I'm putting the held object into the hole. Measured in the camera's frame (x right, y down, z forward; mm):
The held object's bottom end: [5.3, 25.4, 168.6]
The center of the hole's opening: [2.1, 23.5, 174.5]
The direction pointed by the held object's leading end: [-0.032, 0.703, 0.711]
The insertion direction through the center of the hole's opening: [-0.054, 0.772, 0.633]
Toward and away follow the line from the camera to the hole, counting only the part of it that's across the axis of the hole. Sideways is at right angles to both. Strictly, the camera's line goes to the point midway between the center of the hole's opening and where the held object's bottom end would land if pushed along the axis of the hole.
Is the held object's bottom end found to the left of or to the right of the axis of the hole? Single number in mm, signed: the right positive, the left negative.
4

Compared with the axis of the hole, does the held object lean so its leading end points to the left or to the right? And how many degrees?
1° right

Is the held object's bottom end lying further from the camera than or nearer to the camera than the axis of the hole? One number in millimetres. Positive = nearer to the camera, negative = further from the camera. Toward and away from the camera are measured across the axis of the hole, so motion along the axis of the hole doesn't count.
5

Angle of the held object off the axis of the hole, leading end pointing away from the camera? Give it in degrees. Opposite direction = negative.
6
